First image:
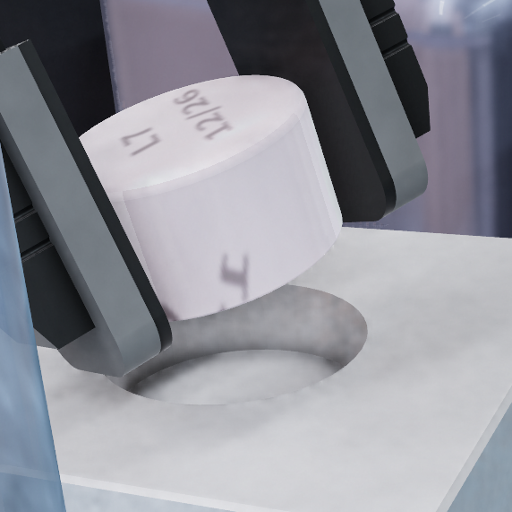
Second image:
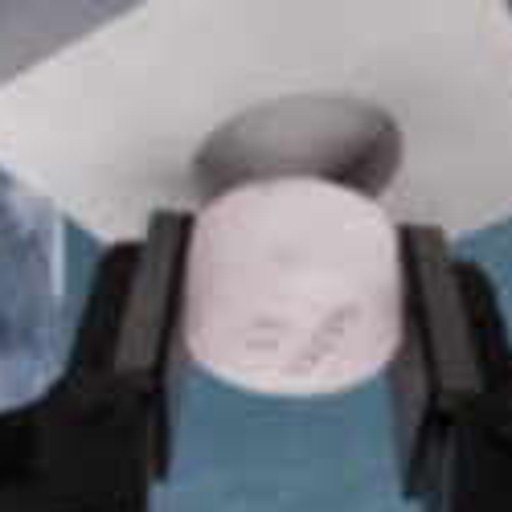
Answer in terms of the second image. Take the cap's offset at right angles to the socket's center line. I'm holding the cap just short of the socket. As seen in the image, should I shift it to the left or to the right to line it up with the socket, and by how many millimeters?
To the right, 3 mm
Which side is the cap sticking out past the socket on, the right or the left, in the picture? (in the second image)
left
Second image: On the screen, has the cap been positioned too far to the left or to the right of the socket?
It has been positioned too far to the left.
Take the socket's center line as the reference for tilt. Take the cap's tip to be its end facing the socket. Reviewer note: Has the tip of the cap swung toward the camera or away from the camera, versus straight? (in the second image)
The tip has swung 7° away from the camera.
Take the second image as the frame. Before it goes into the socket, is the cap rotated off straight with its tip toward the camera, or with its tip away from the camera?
It's rotated with its tip away from the camera.
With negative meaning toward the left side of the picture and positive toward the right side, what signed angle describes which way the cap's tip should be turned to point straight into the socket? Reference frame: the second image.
-9°
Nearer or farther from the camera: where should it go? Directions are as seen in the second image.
nearer
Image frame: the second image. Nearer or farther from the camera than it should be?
farther
